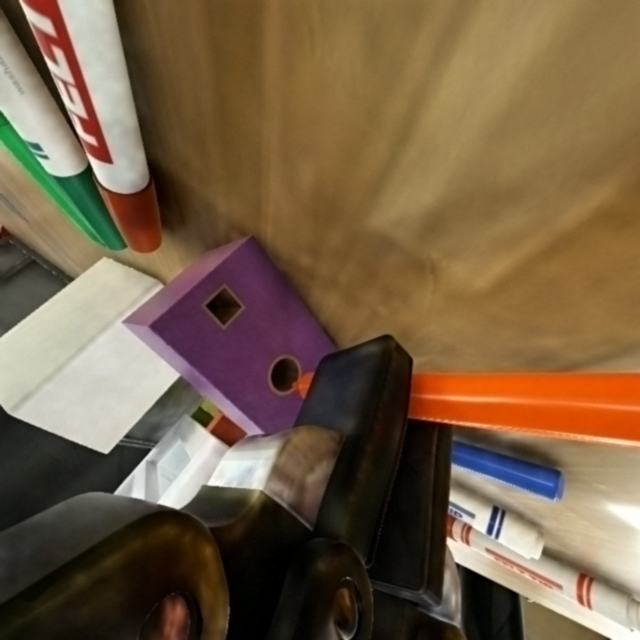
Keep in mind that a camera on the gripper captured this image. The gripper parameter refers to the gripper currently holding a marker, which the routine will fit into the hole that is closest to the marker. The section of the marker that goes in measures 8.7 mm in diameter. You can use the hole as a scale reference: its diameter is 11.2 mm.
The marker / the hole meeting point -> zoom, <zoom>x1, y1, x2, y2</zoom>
<zoom>240, 330, 340, 430</zoom>
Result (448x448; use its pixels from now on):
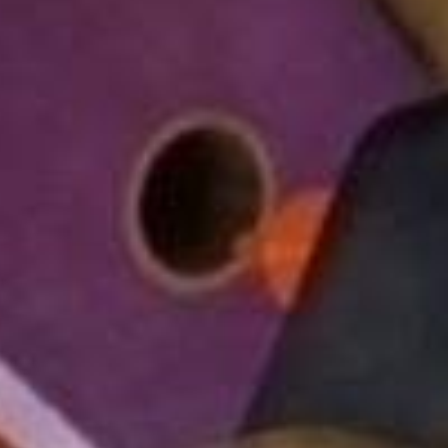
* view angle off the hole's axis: 36 deg
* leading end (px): (242, 247)
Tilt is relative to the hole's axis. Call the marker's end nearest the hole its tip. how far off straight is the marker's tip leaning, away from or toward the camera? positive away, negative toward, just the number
+7°
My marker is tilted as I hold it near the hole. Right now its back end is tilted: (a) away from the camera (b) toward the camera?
b
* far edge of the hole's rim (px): (260, 218)
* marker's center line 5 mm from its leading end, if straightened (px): (283, 259)
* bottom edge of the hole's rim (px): (181, 276)
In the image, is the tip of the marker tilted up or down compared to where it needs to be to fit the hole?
down
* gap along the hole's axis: 2.3 mm
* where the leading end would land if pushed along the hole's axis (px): (223, 241)
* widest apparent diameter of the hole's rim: 152 px
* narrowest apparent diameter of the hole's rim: 121 px
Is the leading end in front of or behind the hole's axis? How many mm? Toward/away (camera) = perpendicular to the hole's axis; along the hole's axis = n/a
behind, 2.9 mm
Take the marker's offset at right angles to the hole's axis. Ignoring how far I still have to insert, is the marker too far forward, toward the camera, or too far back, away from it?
It's too far back.
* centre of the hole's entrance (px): (203, 201)
